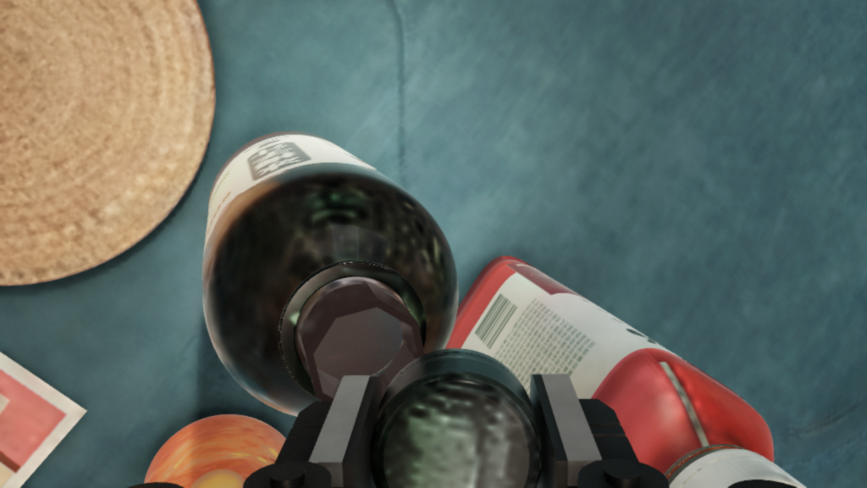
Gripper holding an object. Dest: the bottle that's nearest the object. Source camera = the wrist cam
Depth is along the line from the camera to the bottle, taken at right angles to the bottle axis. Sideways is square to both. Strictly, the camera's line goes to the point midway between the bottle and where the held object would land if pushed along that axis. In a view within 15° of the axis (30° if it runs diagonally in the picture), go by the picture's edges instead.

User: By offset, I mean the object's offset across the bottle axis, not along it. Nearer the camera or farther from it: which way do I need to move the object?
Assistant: Nearer the camera.

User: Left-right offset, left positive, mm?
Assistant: -8.0 mm

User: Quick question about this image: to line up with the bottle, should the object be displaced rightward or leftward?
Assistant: It should be displaced leftward.

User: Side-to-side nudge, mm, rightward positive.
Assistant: -8.0 mm

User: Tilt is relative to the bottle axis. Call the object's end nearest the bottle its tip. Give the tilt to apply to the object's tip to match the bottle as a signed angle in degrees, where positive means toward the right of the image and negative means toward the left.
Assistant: -11°

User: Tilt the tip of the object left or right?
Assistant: Left

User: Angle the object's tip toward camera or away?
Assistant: toward

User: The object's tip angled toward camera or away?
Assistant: away

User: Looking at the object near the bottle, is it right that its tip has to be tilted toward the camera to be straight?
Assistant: Yes
